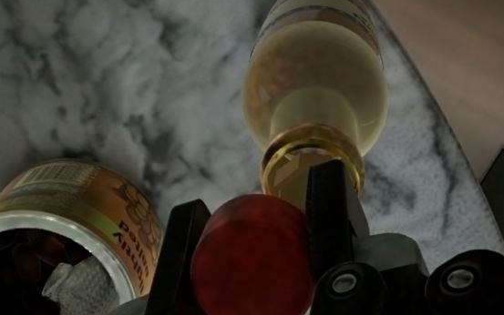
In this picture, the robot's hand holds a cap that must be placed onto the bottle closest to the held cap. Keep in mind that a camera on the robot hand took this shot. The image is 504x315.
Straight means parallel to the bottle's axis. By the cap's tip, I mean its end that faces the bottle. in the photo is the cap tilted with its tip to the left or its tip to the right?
right
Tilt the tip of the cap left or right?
Left
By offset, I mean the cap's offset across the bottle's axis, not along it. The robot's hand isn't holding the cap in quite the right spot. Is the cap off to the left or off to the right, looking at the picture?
It's off to the left.
